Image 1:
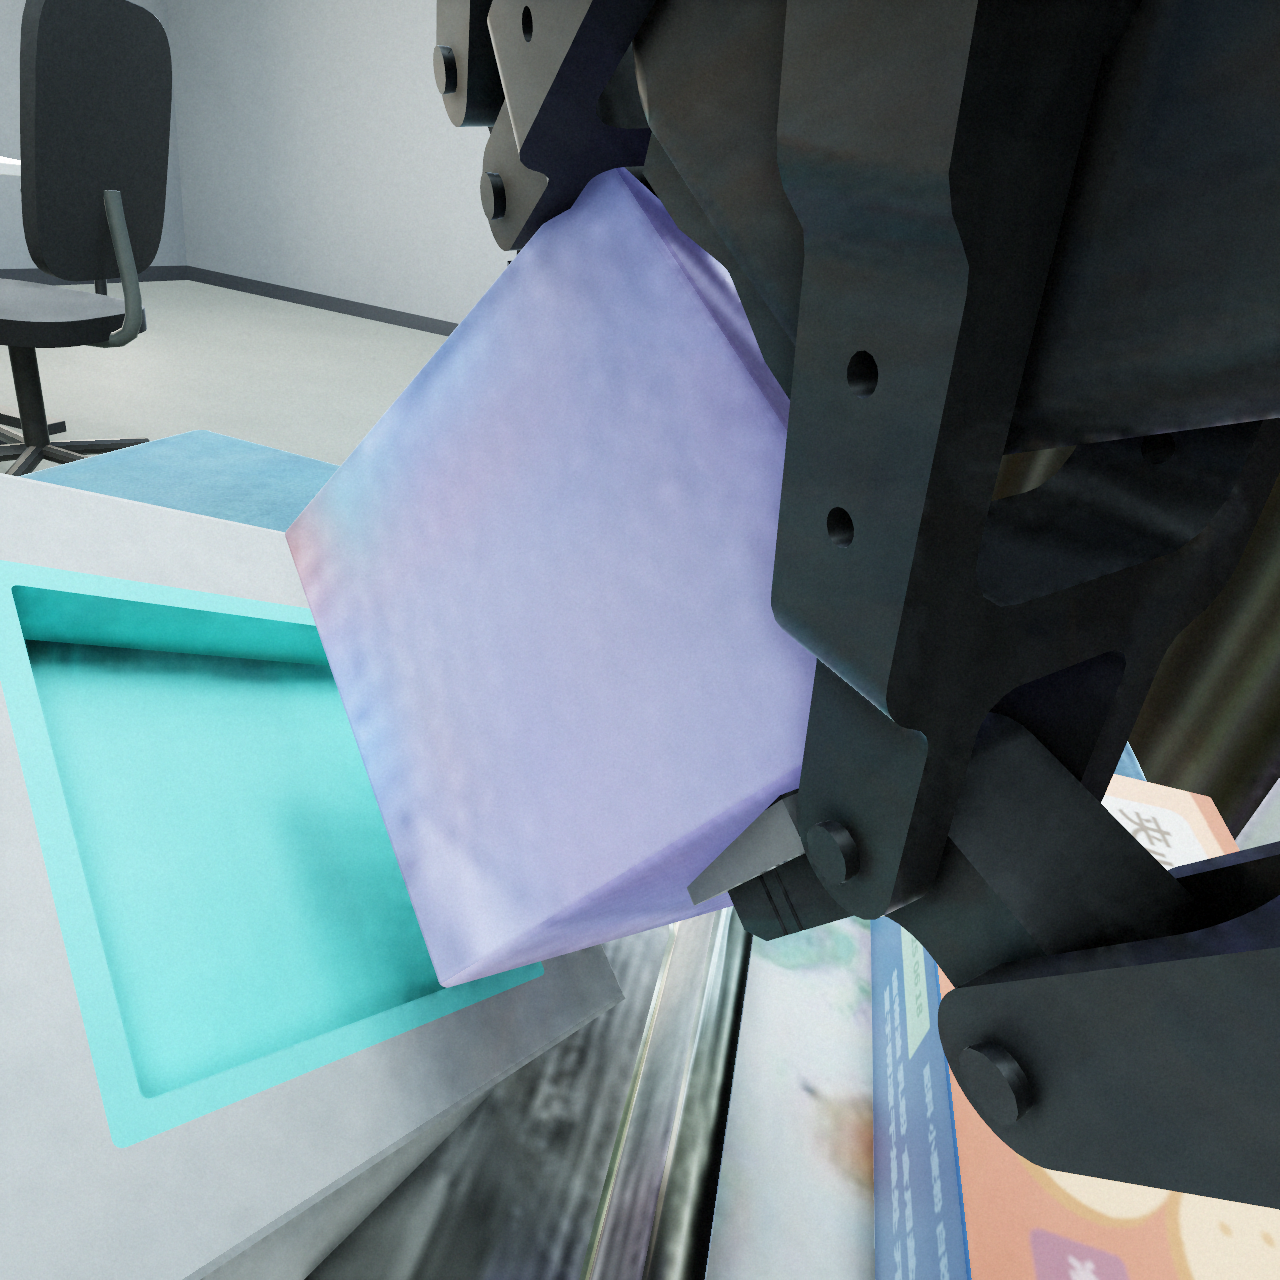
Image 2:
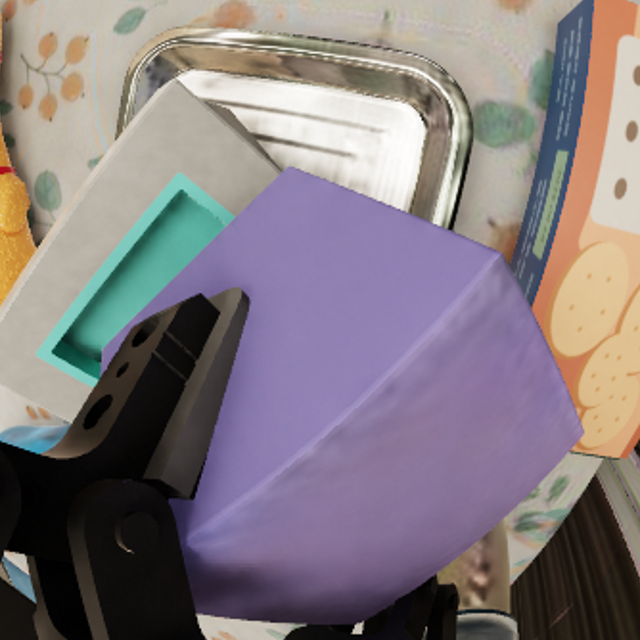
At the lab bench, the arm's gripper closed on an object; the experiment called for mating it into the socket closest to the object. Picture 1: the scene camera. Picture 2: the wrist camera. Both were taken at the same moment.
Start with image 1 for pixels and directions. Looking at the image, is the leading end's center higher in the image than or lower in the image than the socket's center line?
lower
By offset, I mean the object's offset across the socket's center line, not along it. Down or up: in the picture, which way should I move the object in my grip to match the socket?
up
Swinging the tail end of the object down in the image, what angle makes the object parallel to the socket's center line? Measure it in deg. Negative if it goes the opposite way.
4
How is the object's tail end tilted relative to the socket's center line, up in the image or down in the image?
up
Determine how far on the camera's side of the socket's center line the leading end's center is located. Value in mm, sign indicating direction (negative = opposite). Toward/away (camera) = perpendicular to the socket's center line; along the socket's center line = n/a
-15.8
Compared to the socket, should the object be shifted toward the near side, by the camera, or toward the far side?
Toward the near side, 15.8 mm.
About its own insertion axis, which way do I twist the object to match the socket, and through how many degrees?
Counterclockwise, through 4 degrees.
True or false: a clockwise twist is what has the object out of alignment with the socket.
True
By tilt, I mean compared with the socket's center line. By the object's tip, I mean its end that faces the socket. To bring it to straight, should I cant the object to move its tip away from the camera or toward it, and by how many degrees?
Tip toward the camera, 4°
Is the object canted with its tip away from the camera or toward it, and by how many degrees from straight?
Tip away from the camera, 4°
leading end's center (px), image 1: (533,739)
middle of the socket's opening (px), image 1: (306,799)
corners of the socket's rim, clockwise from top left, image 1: (9,585), (388,625), (524,957), (150,1131)
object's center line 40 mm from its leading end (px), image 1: (713,598)
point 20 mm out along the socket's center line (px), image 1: (388,740)
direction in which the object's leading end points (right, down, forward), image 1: [-0.70, 0.56, 0.44]
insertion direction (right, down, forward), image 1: [-0.77, 0.52, 0.37]
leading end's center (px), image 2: (280,333)
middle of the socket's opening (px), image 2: (194,328)
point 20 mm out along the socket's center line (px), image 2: (210,356)
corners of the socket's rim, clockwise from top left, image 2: (173,182), (323,300), (214,435), (50,353)
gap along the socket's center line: 31.2 mm
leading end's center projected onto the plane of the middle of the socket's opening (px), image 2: (243,295)
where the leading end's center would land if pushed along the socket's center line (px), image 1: (407,823)
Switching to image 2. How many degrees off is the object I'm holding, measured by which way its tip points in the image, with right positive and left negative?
5°
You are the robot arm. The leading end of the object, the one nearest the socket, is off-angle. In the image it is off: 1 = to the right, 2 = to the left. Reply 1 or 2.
1
